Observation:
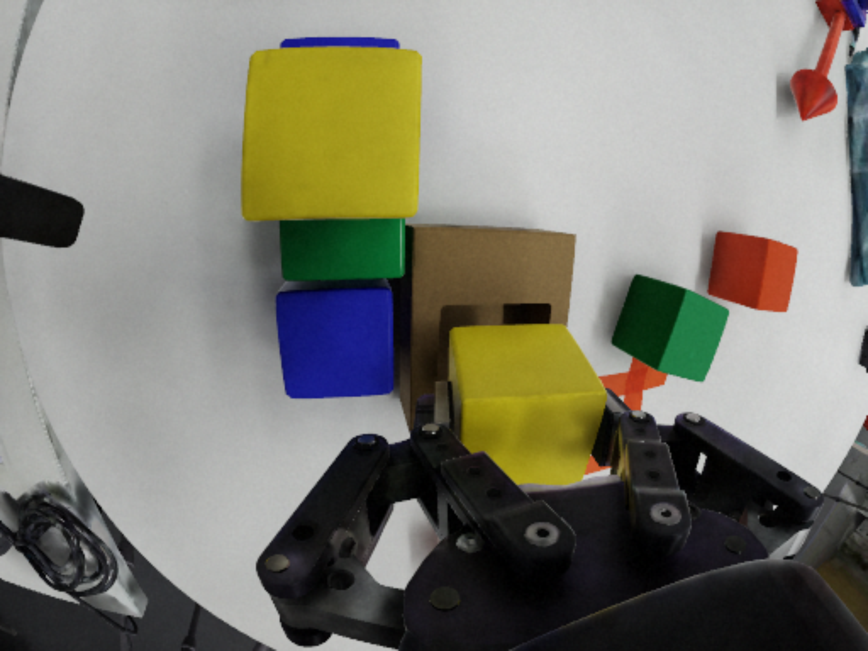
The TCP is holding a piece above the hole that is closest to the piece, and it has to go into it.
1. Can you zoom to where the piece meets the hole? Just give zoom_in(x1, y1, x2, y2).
zoom_in(380, 270, 610, 500)
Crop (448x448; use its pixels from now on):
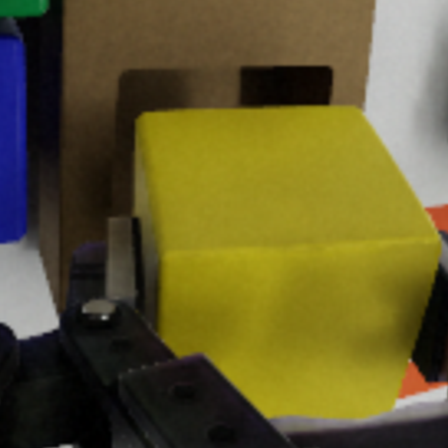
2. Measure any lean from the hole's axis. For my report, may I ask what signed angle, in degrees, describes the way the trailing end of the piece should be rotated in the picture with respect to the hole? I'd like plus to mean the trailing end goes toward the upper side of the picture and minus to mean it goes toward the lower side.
+12°
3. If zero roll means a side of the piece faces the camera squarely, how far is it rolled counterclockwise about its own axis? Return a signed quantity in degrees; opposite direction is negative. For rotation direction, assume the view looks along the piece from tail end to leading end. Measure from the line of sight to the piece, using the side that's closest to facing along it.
-17
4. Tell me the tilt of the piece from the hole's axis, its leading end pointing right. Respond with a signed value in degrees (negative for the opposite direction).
11
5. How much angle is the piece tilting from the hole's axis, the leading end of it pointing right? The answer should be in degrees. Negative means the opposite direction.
11
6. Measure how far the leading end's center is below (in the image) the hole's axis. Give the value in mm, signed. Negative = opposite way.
1
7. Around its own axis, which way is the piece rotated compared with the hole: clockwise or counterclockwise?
Counterclockwise
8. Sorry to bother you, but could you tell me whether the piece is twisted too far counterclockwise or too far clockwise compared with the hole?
Counterclockwise
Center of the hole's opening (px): [222, 174]
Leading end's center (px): [242, 200]
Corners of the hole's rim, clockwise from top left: [116, 67], [334, 65], [309, 264], [108, 281]
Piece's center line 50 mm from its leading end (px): [283, 358]
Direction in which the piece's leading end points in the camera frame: [-0.01, -0.47, 0.88]
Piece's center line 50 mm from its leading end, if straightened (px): [341, 307]
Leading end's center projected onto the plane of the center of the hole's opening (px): [221, 177]
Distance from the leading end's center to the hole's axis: 1 mm
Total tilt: 16 deg
